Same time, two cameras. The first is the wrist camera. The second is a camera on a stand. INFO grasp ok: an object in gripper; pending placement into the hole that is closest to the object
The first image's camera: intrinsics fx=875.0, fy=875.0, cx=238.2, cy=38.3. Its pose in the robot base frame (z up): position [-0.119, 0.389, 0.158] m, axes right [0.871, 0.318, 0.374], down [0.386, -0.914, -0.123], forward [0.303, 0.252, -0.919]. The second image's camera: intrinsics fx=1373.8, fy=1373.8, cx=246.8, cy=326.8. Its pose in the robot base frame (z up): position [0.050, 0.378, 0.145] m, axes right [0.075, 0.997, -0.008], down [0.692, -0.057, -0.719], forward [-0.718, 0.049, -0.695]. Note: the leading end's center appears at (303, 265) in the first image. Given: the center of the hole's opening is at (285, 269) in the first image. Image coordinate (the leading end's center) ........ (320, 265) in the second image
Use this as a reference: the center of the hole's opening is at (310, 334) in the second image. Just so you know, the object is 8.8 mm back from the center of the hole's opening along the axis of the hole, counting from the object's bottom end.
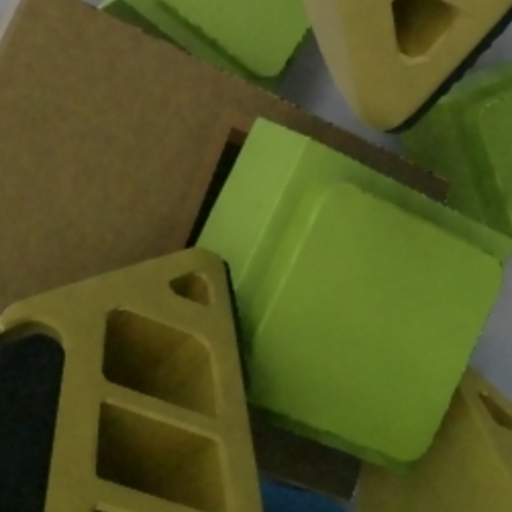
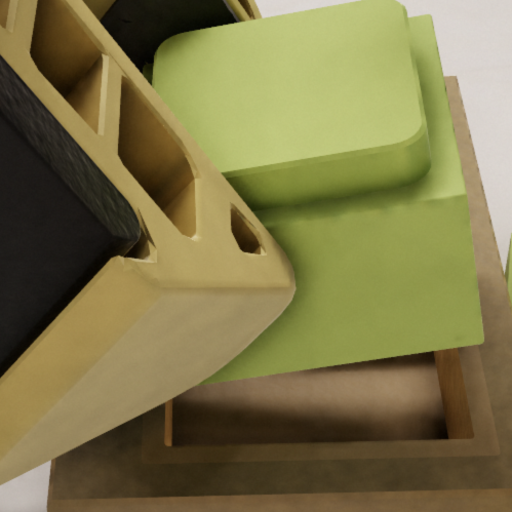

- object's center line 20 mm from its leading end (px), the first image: (363, 314)
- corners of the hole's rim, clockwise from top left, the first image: (232, 126), (405, 207), (338, 411), (147, 339)
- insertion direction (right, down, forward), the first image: [-0.37, 0.12, 0.92]
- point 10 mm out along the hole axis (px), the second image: (313, 267)
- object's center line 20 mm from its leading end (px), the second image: (287, 115)
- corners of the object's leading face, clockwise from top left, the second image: (182, 198), (449, 154), (485, 344), (173, 390)
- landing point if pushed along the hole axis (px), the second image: (317, 323)
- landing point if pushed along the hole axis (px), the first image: (277, 259)
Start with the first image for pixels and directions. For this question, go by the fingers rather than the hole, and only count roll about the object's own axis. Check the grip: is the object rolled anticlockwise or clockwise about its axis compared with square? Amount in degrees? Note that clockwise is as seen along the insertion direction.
clockwise, 1°
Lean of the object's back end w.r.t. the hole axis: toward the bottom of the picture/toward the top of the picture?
down
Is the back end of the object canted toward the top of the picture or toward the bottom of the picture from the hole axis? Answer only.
down
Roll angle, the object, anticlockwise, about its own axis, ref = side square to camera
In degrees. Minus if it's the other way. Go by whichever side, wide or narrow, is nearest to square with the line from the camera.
13
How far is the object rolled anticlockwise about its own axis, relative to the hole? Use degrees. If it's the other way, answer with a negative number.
-1
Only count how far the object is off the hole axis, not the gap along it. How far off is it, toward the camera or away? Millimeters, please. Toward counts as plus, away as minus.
+1.6 mm
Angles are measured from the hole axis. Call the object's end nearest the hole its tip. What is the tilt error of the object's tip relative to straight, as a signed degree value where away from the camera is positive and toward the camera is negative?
+2°
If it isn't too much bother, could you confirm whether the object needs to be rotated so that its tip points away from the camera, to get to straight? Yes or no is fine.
No
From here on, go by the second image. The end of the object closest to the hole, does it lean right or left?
It leans right.
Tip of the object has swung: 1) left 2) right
2
